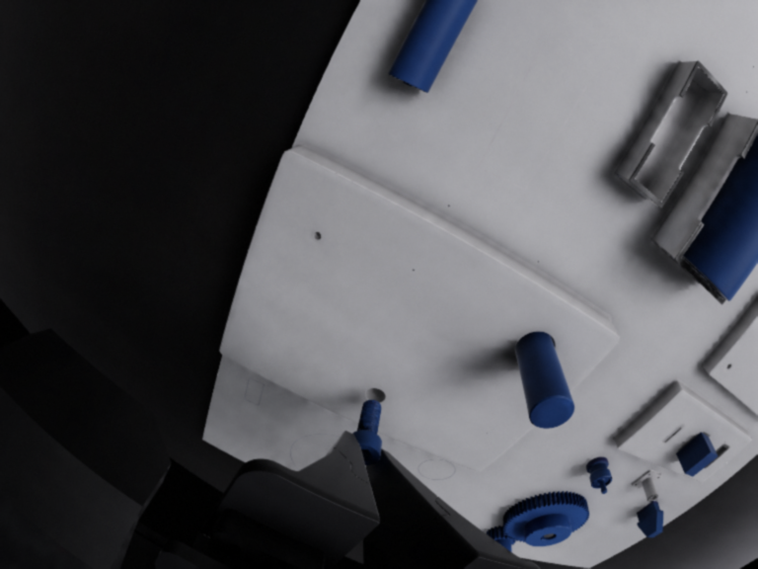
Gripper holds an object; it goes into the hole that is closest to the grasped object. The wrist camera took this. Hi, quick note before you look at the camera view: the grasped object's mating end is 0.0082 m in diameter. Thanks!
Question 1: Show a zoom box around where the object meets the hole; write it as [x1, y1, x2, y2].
[310, 360, 420, 470]
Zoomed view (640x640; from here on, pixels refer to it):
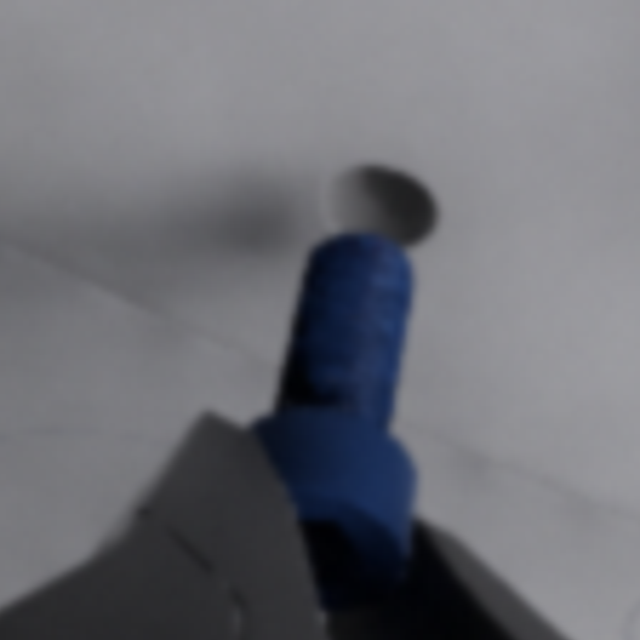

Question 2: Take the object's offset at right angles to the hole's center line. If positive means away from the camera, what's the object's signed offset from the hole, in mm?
-2 mm

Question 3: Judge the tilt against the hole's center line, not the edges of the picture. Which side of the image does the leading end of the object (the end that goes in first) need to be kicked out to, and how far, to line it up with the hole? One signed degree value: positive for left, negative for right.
-2°

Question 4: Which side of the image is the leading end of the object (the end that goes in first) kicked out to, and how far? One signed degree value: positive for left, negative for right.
2°

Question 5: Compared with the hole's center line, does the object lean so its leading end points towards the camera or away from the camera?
away

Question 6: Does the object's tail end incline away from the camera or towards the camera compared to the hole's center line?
towards
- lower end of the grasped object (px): (361, 271)
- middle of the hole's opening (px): (378, 209)
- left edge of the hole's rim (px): (322, 196)
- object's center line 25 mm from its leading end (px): (313, 521)
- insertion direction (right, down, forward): [0.16, -0.46, 0.87]
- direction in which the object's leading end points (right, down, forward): [0.11, -0.41, 0.90]
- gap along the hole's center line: 9 mm
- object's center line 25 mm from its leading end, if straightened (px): (296, 532)
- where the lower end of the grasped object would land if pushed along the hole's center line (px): (381, 187)
